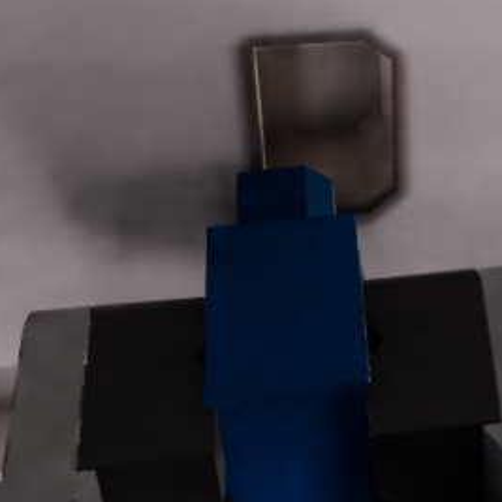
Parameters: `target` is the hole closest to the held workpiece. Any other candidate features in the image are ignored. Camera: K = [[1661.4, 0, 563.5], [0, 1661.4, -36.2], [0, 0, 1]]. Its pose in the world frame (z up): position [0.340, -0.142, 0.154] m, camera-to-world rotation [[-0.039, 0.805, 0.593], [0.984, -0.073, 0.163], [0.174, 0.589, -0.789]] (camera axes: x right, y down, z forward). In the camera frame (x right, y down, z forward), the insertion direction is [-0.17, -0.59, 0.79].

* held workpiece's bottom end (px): (293, 235)
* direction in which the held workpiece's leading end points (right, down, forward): [-0.16, -0.59, 0.79]
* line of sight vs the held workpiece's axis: 45 degrees
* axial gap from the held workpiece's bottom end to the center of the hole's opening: 1.5 mm
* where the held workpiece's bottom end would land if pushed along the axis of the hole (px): (293, 222)
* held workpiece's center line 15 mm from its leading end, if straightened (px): (302, 367)
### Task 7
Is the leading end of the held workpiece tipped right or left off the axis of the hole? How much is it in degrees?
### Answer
1 degree right
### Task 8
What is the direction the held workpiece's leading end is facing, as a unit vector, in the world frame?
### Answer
[0.00, 0.02, -1.00]
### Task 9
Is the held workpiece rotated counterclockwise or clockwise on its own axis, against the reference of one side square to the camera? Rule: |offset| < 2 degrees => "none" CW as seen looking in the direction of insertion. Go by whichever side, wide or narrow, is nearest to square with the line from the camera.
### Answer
counterclockwise
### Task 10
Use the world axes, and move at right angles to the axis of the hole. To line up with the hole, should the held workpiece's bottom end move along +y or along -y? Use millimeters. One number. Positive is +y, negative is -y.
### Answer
3.5
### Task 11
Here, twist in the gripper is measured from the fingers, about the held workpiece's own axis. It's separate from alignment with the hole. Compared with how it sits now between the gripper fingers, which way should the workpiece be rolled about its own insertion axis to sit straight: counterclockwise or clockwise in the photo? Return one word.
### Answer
clockwise
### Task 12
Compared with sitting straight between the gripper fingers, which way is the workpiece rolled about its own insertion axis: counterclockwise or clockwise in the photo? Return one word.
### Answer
counterclockwise
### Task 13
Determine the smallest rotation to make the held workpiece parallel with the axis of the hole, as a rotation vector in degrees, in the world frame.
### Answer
[-1, 0, 0]
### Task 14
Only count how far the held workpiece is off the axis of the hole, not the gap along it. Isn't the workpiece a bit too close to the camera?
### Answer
No
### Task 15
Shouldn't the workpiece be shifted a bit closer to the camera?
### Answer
Yes
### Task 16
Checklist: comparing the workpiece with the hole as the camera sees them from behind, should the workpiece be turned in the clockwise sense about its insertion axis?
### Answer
Yes
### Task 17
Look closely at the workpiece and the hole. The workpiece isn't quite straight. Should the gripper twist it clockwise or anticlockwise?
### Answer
clockwise
